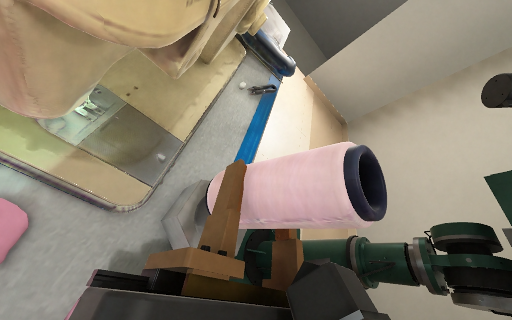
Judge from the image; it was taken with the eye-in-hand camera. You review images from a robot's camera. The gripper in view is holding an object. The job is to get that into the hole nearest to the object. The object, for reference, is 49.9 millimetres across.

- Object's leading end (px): (229, 198)
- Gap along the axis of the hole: 29 mm

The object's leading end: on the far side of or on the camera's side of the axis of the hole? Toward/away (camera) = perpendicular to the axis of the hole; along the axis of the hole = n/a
Camera's side

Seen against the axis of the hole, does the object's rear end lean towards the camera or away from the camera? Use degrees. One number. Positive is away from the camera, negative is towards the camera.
-3.6

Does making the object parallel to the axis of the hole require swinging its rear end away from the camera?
Yes
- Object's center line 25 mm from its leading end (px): (246, 196)

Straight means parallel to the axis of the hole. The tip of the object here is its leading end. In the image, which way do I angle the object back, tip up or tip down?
Tip down

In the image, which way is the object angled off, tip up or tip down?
Tip up
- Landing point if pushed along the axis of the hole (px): (213, 203)
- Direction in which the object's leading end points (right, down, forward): [-0.63, 0.21, 0.74]
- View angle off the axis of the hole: 31.1 deg
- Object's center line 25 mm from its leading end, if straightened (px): (247, 192)
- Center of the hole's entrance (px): (219, 217)
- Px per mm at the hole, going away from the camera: 0.9
